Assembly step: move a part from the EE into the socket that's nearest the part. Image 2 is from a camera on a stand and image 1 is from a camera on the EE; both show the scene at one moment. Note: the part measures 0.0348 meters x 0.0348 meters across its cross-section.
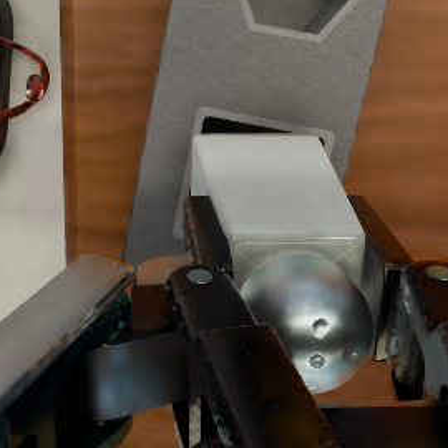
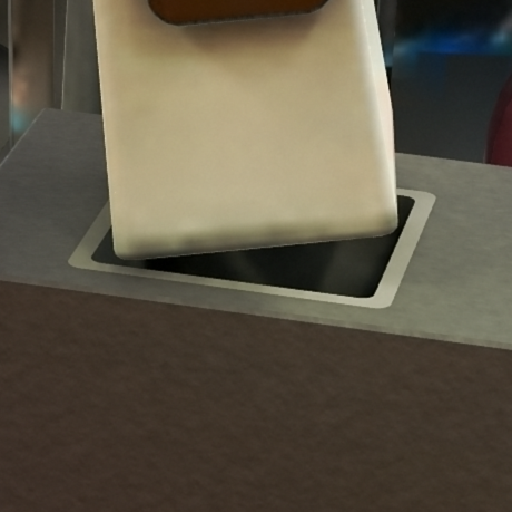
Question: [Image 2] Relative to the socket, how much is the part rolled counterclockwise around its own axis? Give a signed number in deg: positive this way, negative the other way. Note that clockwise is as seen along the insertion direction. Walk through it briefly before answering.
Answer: Across its leading end, its midline runs from (121, 202) to (396, 175)
Matched to the socket, that would run from (125, 191) to (394, 186)
So it's rolled about 10° counterclockwise
=> 10
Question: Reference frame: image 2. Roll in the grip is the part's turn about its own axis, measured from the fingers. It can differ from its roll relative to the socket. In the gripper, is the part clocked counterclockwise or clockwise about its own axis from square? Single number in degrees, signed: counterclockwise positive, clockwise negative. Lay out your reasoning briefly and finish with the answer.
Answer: Across its leading end, its midline runs from (121, 202) to (396, 175)
Square in the fingers, that would run from (121, 203) to (396, 174)
So it's rolled about 1° clockwise
=> -1
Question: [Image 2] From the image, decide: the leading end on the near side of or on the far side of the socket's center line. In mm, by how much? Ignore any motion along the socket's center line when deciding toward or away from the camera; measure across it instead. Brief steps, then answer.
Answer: Image 2: leading end at (258, 188), socket at (257, 228)
Image 1: leading end at (251, 190), socket at (252, 185)
Let g be the gap along the axis, d the offset away from image 2's camera, and s the offset to the right in image 2
s ≈ -0.2 mm
In image 2 it looks 5.0 mm out along the axis: 0.93 g + 0.37 d = 5.0
In image 1 it looks -0.5 mm across the axis (right is positive): -0.94 d + 0.34 s = -0.5
Solving: g = 5.2 mm, d = 0.5 mm
=> far side, 0.5 mm
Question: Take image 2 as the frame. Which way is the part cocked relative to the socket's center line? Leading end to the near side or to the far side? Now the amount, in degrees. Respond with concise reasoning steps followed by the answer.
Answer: Leading end at (258, 188)
10 mm back along its center line: (249, 117)
If it were straight, that would be at (263, 114)
The difference has a component of 2.3 px to the near side
At about 2.78 px/mm, that's 2.3 / 2.78 = 0.8 mm
Its tail end leans asin(0.8 / 10) = 5° that way, so its leading end points to the far side
=> far side, 5°
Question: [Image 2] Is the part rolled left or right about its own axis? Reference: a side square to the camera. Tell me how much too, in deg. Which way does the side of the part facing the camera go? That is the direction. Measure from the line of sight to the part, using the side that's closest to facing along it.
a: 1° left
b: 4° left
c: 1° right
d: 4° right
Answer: b
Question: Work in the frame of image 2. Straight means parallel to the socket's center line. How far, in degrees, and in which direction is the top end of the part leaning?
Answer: 10° to the left
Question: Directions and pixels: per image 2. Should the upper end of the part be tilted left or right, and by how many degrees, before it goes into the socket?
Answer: Right, 10 degrees
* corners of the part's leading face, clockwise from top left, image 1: (192, 132), (317, 132), (308, 244), (189, 244)
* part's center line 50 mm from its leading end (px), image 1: (285, 279)
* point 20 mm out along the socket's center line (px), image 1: (257, 201)
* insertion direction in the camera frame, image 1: [0.10, -0.16, 0.98]
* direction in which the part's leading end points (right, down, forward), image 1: [0.01, -0.33, 0.94]
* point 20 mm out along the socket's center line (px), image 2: (267, 79)
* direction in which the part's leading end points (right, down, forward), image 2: [0.12, 0.88, 0.46]
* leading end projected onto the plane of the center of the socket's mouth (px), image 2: (256, 227)
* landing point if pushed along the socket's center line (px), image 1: (250, 186)
